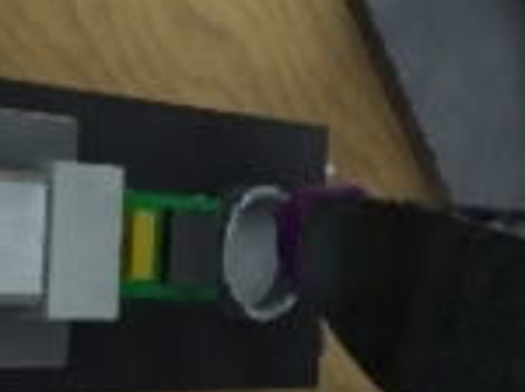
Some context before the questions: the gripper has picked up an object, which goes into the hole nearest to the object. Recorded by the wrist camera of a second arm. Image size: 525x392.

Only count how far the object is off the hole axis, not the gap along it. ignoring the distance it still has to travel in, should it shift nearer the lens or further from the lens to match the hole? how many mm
nearer the lens, 2.2 mm

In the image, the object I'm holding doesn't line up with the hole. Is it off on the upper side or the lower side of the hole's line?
upper
